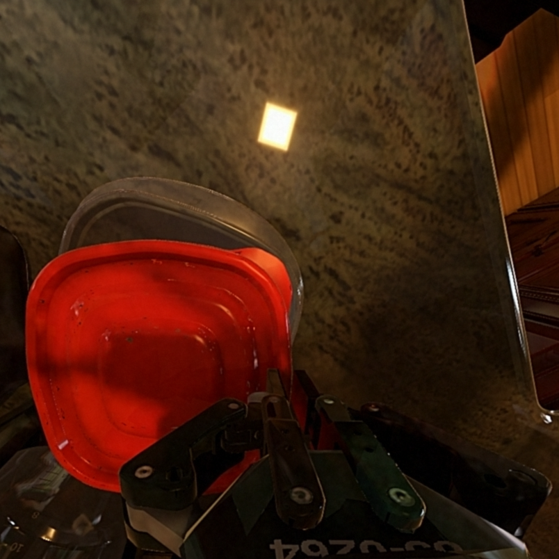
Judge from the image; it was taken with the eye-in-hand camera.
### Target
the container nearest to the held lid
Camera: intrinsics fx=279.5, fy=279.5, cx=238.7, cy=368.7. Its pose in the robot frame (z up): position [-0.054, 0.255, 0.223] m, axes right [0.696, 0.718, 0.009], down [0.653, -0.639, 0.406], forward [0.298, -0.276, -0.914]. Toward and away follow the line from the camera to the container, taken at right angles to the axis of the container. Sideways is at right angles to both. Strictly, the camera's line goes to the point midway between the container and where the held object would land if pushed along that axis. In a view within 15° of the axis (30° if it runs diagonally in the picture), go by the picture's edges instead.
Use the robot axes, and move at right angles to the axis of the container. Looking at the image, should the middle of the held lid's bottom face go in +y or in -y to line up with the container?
+y
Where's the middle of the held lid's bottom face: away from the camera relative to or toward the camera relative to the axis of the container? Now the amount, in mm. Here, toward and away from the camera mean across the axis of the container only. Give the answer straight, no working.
Away, 16.3 mm
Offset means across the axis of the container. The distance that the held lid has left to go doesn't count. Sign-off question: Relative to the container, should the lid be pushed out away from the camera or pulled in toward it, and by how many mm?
In toward the camera, 16.3 mm
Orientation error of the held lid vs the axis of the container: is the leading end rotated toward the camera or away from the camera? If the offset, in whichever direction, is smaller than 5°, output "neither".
Away
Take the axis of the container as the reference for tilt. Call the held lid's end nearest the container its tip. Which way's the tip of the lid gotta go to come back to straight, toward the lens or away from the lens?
Toward
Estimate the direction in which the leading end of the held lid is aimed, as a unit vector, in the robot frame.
[0.14, -0.12, -0.98]
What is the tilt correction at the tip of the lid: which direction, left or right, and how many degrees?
Left, 6°
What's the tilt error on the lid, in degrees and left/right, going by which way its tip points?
6° right
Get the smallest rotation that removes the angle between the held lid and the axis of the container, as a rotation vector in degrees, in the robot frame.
[7, 8, 0]
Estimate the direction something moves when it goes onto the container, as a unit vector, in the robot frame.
[0.00, 0.00, -1.00]
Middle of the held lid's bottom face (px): [168, 375]
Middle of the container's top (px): [172, 336]
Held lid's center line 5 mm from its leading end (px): [166, 377]
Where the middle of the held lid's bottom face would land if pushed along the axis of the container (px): [174, 363]
